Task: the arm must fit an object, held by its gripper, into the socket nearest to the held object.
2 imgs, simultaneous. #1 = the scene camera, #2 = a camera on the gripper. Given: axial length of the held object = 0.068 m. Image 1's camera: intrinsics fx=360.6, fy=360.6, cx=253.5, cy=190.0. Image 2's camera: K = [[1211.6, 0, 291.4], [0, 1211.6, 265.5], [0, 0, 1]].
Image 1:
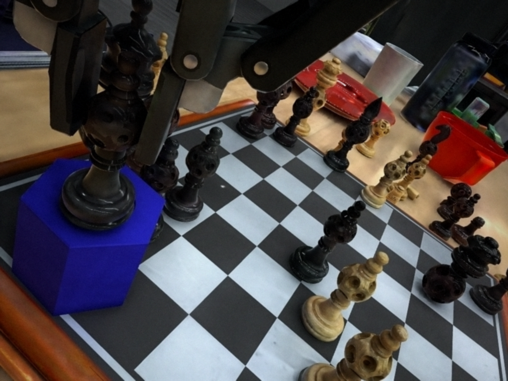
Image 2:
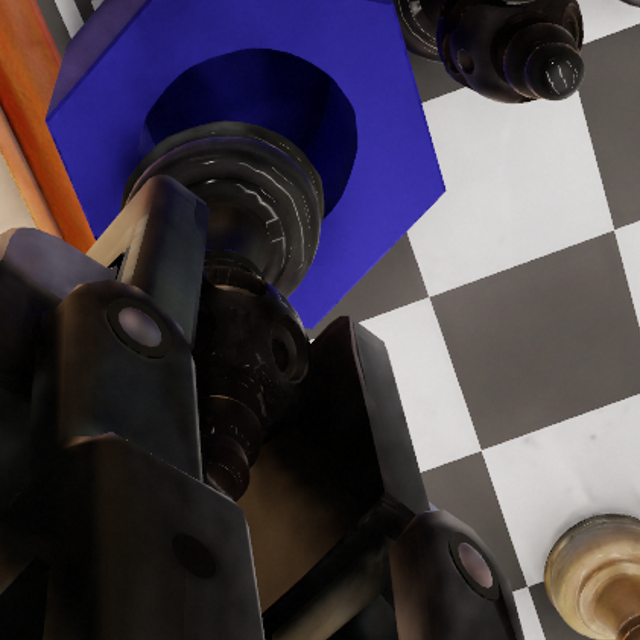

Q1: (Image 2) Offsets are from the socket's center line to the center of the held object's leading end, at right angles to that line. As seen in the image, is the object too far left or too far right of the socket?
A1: Too far left

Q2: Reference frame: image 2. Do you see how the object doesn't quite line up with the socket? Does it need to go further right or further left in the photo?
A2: It needs to go further right.

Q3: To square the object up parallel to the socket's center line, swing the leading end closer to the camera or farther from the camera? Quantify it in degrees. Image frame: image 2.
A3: 0°

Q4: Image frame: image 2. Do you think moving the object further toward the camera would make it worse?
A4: No

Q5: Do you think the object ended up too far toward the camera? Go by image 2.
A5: No

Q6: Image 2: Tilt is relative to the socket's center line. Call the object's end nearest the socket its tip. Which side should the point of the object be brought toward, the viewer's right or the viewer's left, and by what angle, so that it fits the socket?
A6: The viewer's left, 4°

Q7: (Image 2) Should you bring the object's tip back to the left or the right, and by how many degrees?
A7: The left, 4°

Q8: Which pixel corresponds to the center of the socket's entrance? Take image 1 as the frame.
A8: [101, 198]

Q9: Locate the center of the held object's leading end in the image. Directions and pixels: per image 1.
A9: [99, 204]

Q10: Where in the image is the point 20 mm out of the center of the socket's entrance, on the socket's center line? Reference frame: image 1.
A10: [111, 164]

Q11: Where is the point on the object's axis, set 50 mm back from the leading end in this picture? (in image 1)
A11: [120, 103]

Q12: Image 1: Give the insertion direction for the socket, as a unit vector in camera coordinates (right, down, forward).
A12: [-0.43, 0.72, 0.54]

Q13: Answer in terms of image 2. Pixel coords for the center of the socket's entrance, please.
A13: [251, 157]

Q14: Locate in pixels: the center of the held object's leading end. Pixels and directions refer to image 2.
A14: [225, 217]

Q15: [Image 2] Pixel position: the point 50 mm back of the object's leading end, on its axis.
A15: [217, 388]

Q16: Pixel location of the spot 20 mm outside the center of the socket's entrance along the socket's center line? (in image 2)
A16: [262, 205]

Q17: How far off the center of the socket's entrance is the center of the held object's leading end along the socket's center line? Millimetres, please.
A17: 4.6 mm

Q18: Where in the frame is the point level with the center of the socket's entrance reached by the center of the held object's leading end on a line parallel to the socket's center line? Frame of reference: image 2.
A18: [223, 206]

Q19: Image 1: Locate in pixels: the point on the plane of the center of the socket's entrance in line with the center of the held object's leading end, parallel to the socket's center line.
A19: [97, 211]
